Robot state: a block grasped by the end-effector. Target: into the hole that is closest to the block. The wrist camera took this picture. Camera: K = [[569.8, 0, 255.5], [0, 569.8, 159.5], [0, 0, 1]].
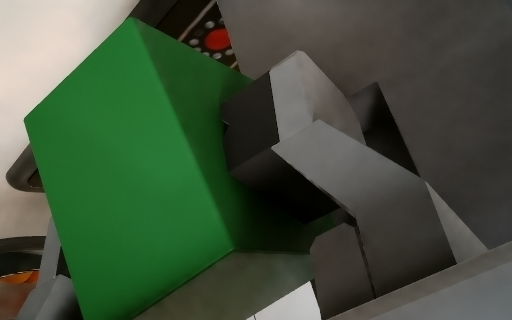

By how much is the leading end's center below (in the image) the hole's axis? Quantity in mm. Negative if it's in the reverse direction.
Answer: 11.1
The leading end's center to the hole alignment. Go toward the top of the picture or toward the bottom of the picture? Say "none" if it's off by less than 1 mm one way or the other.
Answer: up
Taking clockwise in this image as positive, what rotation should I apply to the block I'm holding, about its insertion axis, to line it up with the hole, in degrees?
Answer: +6.9°
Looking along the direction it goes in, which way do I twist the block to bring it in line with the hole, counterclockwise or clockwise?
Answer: Twist it 6.9° clockwise.
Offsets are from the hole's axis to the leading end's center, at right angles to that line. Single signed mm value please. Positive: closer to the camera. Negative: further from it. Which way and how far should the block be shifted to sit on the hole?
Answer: 5.2
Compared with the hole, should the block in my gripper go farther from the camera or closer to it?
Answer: It should go closer to the camera.
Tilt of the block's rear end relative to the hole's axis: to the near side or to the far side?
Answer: near side
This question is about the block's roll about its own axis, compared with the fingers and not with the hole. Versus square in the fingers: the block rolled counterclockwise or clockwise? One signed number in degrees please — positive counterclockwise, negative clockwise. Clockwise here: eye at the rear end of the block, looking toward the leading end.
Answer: 5.7
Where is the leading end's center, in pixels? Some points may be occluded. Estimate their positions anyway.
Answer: (250, 199)
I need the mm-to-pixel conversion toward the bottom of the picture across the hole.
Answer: 4.3
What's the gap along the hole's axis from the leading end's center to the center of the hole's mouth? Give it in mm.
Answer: 29.8 mm
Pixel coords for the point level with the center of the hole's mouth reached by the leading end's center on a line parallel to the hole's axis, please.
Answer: (322, 218)
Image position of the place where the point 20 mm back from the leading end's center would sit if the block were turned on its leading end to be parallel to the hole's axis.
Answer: (182, 181)
